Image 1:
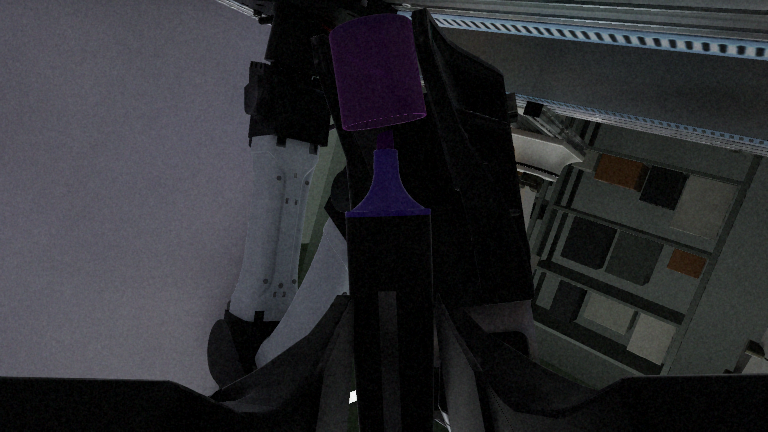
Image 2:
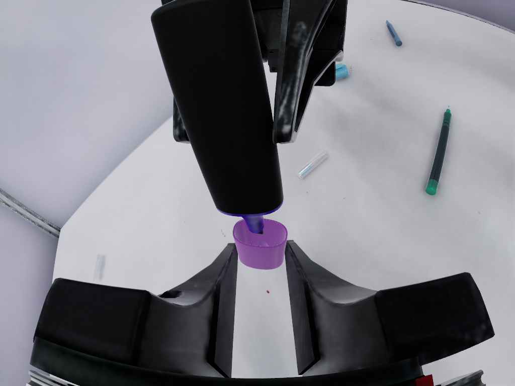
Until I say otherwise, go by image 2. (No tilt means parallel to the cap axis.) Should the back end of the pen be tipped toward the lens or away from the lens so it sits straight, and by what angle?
Toward the lens, 3°

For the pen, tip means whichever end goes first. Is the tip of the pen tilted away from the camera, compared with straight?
No

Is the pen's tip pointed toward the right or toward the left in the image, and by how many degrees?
Toward the right, 6°

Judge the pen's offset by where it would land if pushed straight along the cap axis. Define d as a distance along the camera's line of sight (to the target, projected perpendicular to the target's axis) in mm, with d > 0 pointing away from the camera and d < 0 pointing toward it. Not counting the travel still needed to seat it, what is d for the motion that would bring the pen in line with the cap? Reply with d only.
1.8

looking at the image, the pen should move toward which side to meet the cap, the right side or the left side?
the right side
